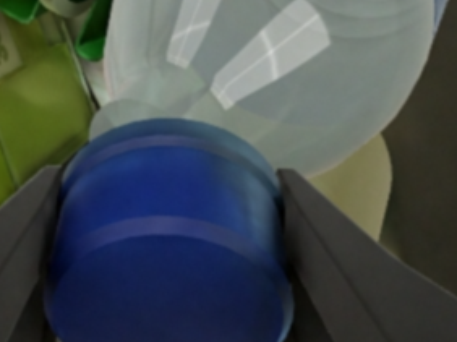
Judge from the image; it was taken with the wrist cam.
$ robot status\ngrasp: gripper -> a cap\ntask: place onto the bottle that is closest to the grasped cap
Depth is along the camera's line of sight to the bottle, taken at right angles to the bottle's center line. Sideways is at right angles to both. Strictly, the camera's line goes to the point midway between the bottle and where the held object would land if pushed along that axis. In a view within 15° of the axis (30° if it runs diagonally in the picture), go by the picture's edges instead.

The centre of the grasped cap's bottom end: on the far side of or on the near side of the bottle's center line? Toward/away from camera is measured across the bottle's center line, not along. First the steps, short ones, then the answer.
Leading end at [170, 209], bottle at [142, 156]
Gap along the axis ≈ 24.0 mm
Pushed straight on, it lands at [228, 133]
Its miss has a component of 73.7 px to the near side
Scale that way ≈ 3.87 px/mm
Offset = 73.7 / 3.87 = 19.0 mm
Final answer: Near side
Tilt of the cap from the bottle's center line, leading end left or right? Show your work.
Leading end at [170, 209]
20 mm back along its center line: [166, 318]
If it were straight, that would be at [103, 295]
The difference has a component of 63.5 px right
At about 7.78 px/mm, that's 63.5 / 7.78 = 8.2 mm
Its back end leans asin(8.2 / 20) = 24° that way, so its leading end points left
Final answer: Left
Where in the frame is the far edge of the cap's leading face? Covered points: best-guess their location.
[118, 276]
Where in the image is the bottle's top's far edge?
[114, 191]
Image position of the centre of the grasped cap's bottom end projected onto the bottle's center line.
[76, 227]
